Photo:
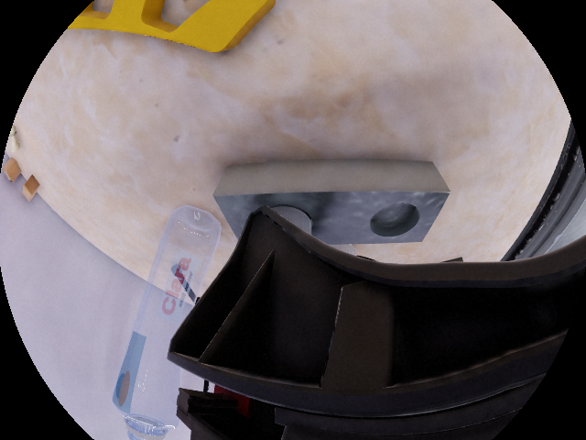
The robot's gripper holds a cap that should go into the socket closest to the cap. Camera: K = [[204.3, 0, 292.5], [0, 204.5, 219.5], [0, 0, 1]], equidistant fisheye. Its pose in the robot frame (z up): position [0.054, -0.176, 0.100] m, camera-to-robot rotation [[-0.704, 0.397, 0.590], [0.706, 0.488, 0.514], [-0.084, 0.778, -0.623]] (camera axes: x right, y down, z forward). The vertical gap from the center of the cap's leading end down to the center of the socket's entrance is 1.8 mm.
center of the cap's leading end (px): [284, 225]
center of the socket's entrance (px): [285, 222]
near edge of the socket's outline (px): [288, 204]
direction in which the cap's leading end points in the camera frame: [0.03, -0.74, 0.67]
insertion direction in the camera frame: [0.08, -0.78, 0.62]
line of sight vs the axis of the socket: 53 degrees
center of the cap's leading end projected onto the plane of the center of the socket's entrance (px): [285, 223]
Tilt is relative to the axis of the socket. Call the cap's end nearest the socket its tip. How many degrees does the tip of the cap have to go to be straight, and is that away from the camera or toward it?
4°, toward the camera
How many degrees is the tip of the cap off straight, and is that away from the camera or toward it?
4°, away from the camera
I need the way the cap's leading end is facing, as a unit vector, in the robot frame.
[0.08, 0.00, -1.00]
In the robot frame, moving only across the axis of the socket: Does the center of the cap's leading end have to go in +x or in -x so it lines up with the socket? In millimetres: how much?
-x, 0.4 mm
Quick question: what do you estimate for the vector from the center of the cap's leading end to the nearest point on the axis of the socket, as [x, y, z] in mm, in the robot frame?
[-0.4, 0.1, 0.0]
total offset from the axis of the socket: 0.4 mm
